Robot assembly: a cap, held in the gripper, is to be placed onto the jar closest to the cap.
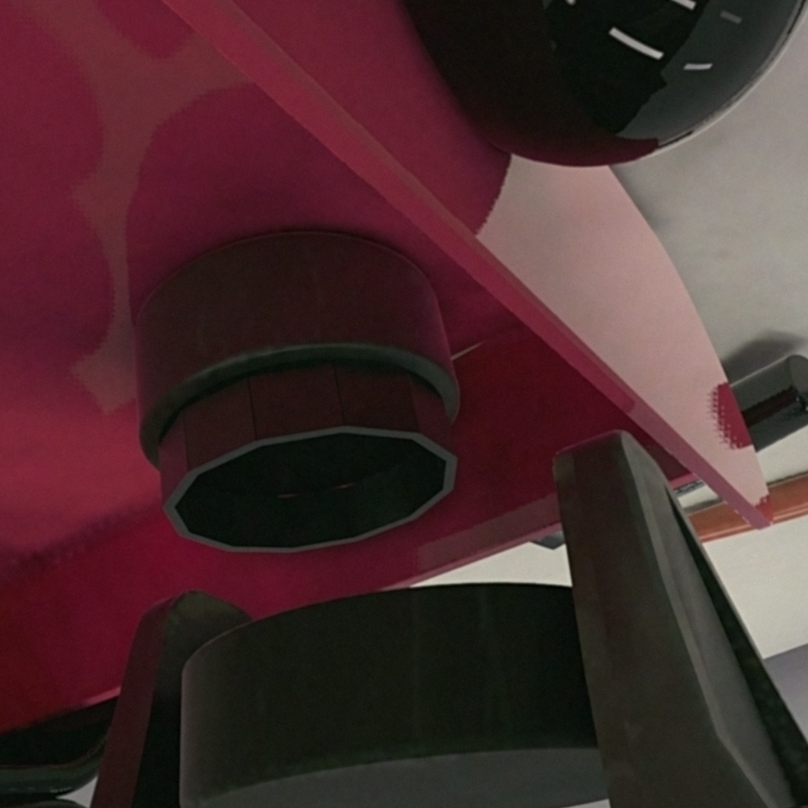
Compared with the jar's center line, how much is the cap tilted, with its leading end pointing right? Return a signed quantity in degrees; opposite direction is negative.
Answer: 5
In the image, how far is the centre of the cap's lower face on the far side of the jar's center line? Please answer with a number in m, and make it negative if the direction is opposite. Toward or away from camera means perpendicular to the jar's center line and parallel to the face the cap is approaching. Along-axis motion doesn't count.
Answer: -0.0253
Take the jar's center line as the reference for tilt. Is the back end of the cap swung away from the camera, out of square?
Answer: No
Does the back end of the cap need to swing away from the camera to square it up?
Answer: Yes
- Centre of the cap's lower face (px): (422, 662)
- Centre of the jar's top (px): (314, 497)
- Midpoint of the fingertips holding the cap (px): (430, 583)
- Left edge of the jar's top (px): (168, 523)
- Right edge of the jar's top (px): (459, 472)
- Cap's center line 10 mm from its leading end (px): (433, 764)
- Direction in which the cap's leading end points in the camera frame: [-0.08, -0.87, 0.48]
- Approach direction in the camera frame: [-0.17, -0.89, 0.43]
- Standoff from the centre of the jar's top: 0.0307 m
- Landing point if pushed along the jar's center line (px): (370, 400)
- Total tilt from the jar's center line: 6°
